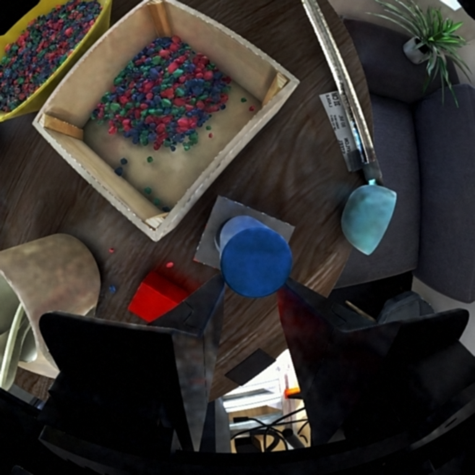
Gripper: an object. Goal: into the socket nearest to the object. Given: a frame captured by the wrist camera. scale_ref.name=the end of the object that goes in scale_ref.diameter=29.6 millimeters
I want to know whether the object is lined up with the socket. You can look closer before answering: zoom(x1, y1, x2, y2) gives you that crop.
zoom(200, 180, 300, 280)
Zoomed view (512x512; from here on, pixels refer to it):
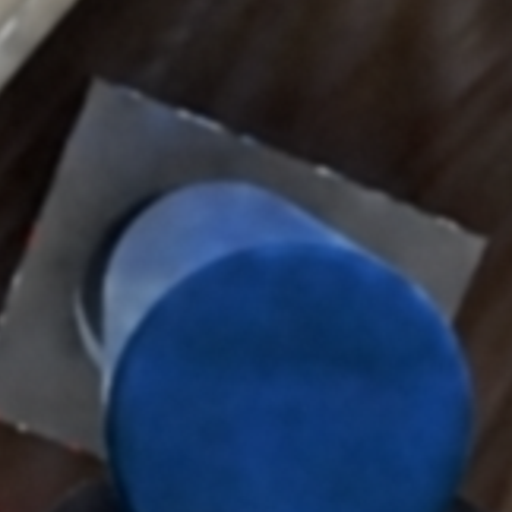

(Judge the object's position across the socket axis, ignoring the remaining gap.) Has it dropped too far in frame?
No

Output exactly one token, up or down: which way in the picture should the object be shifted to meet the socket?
down

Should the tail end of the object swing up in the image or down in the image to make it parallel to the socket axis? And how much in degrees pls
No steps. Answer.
0.6 deg down
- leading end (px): [221, 298]
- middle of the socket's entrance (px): [191, 301]
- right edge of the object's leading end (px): [336, 297]
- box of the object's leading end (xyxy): [104, 181, 336, 411]
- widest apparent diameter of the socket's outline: 230 px
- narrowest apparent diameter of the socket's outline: 224 px
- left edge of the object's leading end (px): [103, 300]
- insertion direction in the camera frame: [-0.08, -0.17, 0.98]
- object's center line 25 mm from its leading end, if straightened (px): [245, 341]
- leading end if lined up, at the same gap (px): [196, 313]
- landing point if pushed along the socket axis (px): [214, 287]
